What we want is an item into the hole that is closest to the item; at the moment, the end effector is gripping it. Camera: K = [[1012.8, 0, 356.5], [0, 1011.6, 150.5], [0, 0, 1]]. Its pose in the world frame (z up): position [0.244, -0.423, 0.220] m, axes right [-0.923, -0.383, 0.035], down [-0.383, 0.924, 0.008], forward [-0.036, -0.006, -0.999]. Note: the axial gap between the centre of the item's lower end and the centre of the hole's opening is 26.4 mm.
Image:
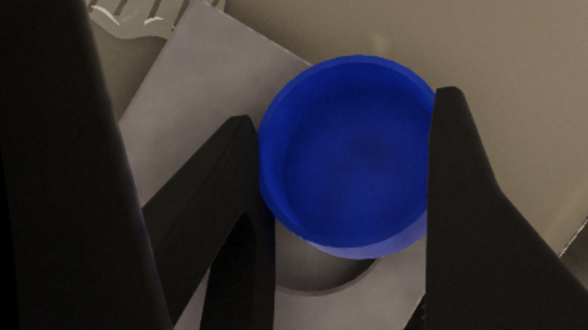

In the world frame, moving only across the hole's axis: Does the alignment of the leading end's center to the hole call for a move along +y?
Yes
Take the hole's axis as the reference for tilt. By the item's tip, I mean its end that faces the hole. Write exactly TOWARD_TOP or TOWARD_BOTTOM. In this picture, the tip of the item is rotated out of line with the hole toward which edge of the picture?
TOWARD_BOTTOM
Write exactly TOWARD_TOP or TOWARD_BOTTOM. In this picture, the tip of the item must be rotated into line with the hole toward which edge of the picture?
TOWARD_TOP
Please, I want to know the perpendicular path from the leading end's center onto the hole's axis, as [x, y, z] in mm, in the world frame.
[5.4, 10.8, 0.0]
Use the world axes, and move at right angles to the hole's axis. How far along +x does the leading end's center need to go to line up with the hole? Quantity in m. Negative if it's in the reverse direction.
0.005
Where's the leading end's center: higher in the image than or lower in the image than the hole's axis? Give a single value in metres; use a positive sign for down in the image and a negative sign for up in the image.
-0.008
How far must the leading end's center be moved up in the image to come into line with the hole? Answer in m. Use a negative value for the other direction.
-0.008
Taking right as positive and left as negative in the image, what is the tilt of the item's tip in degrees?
14.8°
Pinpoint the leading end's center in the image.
(366, 169)
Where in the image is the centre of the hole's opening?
(309, 208)
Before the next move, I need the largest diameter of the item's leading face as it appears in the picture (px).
187
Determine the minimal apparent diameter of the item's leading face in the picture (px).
174
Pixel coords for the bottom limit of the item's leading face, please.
(359, 261)
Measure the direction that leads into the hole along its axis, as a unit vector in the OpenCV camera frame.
[-0.04, -0.01, 1.00]
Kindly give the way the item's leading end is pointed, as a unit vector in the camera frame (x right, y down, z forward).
[0.22, 0.29, 0.93]
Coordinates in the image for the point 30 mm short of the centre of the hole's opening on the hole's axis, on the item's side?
(307, 221)
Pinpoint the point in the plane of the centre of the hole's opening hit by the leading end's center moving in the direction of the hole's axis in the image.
(359, 165)
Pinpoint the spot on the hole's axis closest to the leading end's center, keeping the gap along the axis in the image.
(307, 219)
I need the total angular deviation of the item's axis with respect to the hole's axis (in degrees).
23.0
